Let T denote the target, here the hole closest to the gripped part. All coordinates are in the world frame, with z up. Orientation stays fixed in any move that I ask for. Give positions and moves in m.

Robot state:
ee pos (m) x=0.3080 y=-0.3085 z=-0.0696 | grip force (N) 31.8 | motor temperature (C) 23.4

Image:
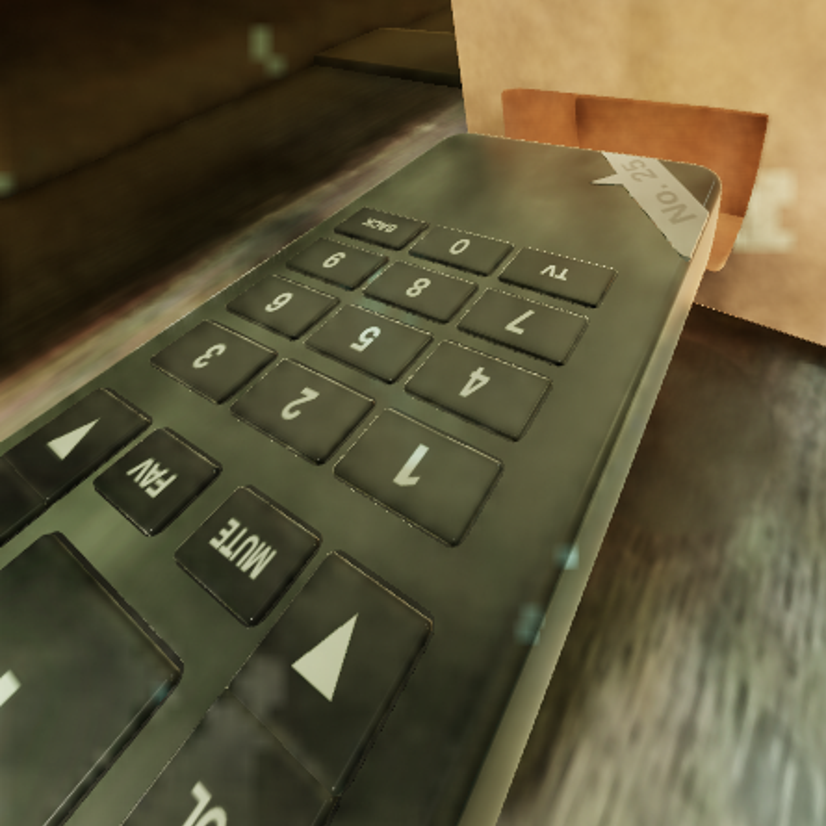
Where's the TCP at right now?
x=0.3080 y=-0.3085 z=-0.0696
